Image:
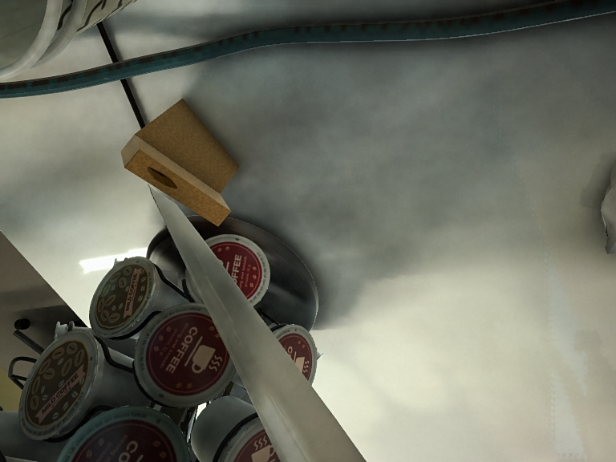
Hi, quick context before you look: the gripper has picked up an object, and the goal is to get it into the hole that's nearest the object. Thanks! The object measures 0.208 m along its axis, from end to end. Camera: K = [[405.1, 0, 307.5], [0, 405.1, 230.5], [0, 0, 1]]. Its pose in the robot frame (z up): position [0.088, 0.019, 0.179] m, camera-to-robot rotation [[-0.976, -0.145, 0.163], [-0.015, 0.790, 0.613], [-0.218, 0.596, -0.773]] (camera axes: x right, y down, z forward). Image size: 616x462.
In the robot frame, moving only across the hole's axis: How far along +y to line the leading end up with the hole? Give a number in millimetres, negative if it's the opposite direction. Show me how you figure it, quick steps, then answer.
Move right ≈ 2.8 mm, along [-0.77, -0.12, -0.62]
Move to the far side ≈ 2.5 mm, along [-0.17, 0.99, 0.02]
y: 2.8 × -0.12 + 2.5 × 0.99 = 2.1 mm
=> 2.1
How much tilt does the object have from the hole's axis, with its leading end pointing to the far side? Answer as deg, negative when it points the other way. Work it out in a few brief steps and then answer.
If it were straight, the object would be seen about 24° from end-on
It's seen about 22° from end-on
Its back end leans 24 - 22 = 2° to the near side, so its leading end points to the far side
=> 2
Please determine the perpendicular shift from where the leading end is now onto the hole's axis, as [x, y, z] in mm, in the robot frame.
[-2.6, 2.2, -1.7]
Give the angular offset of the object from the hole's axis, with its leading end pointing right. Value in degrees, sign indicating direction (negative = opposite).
-3
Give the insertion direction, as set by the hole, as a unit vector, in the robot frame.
[0.61, 0.12, -0.78]
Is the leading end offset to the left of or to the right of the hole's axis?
Left
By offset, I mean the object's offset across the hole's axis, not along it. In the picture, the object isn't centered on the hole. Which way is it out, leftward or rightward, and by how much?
Leftward, 2.8 mm
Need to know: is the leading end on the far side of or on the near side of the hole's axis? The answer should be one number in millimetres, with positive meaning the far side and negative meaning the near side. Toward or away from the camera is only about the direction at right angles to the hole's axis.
-2.5
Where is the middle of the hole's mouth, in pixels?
(162, 178)
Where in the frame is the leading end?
(162, 195)
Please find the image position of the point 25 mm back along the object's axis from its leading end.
(174, 217)
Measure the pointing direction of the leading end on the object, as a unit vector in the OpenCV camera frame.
[-0.47, -0.41, 0.78]
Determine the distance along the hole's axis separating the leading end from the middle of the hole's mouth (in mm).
24.6
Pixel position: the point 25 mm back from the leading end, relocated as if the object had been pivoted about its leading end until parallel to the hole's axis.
(171, 220)
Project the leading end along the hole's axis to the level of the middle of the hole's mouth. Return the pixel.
(154, 176)
